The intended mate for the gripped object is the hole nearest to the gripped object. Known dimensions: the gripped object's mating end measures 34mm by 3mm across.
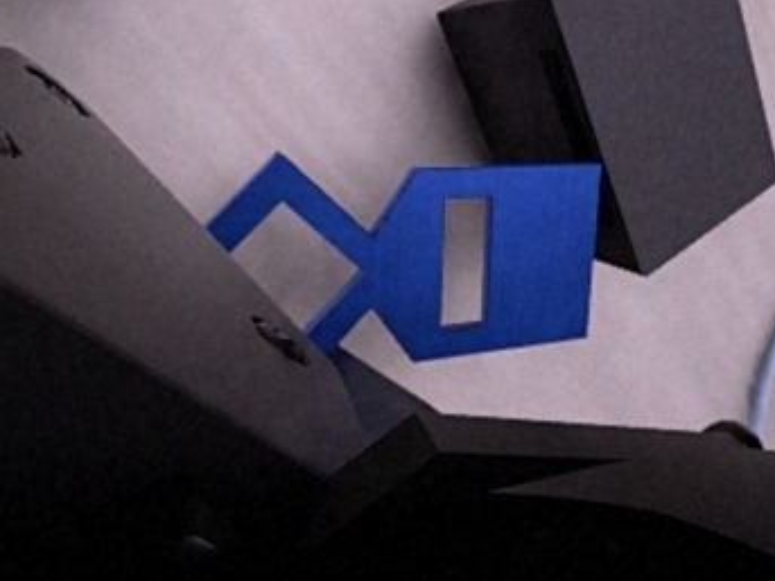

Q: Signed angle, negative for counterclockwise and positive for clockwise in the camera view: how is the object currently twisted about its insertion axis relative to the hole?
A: 2.5°
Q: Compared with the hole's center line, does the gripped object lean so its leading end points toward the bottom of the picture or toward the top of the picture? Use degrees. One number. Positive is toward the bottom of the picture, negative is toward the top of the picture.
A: 25.2
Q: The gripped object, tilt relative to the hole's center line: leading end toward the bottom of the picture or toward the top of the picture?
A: down
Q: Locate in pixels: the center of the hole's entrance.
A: (577,141)
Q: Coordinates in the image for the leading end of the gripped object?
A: (590,251)
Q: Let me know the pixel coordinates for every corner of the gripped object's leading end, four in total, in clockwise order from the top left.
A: (593,161), (602,164), (588,338), (580,332)
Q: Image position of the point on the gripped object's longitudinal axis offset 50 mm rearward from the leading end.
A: (319,274)
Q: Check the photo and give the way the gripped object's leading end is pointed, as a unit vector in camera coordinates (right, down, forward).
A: [0.91, -0.05, 0.41]
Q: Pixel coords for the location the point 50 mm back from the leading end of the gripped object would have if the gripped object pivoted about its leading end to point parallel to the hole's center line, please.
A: (360,407)
